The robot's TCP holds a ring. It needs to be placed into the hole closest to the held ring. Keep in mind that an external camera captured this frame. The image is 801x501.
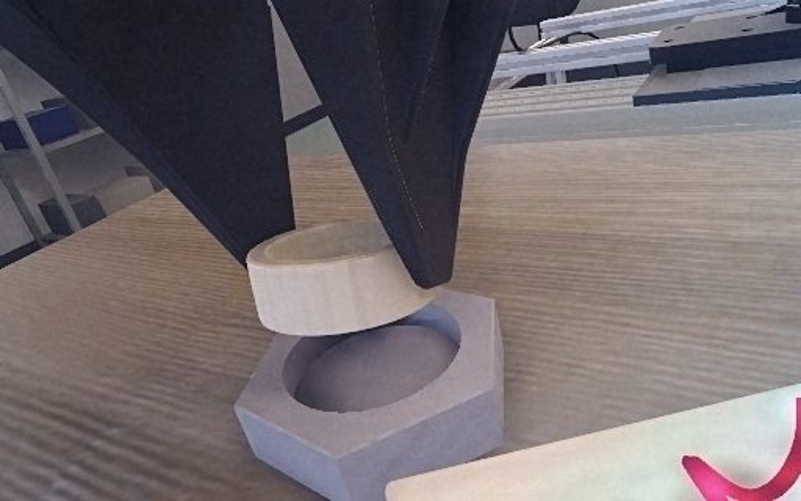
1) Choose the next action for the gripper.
Swing the ring's back end 6 degrees to the left and 9 degrees nearer to the camera, pivoting on its leading end. Move the ring 1.1 mm to the right and 2.0 mm further from the camera. Then slide it straight in.
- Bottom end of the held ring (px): (350, 297)
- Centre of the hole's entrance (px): (370, 348)
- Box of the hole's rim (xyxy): [282, 299, 460, 412]
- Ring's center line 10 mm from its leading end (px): (343, 257)
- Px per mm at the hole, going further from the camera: 2.2
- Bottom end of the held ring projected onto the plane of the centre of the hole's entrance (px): (367, 354)
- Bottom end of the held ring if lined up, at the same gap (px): (354, 292)
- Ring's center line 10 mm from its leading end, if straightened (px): (339, 260)
